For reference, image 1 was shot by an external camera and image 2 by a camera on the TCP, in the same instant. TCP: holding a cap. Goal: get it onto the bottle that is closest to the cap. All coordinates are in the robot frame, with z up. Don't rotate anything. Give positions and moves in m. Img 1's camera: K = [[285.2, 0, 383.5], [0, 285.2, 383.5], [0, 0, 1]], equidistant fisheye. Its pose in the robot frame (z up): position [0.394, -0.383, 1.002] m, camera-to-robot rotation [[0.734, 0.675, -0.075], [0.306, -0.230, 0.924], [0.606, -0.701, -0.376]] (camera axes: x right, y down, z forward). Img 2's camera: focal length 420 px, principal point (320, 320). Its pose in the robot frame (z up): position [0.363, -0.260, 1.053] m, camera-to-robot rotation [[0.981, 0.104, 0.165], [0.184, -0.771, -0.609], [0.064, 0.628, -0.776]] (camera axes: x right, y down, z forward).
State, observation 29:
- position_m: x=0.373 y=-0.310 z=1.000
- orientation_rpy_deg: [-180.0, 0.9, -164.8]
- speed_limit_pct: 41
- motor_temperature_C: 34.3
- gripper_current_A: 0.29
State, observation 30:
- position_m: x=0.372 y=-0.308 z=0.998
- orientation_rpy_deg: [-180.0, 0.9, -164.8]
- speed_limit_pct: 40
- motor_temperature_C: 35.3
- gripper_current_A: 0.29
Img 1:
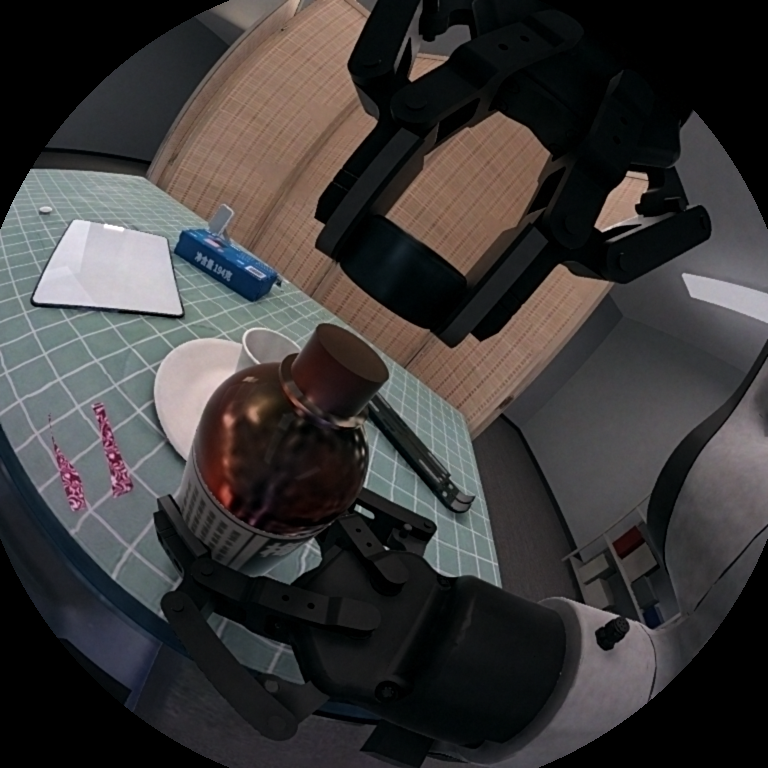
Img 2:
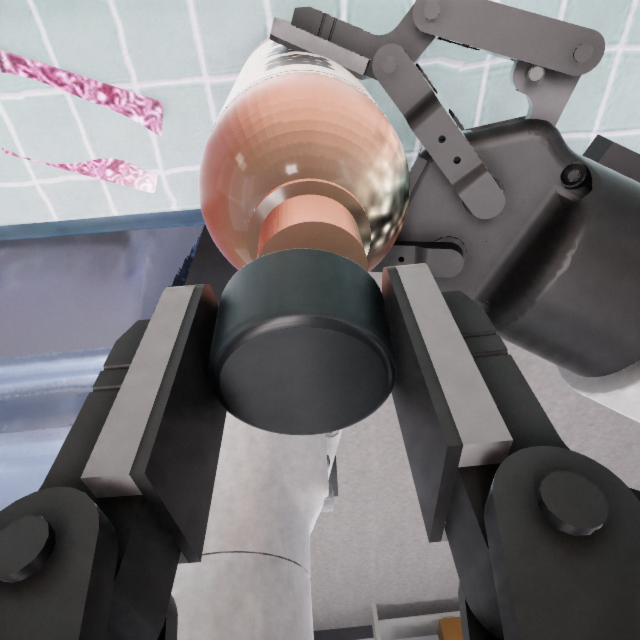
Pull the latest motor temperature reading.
35.3 C
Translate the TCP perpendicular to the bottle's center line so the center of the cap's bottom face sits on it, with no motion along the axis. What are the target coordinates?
x=0.375 y=-0.309 z=0.998
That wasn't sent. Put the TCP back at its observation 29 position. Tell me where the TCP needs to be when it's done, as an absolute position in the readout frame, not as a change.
x=0.373 y=-0.310 z=1.000
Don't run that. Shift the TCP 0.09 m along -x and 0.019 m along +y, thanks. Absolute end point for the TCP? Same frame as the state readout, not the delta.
x=0.282 y=-0.289 z=0.998
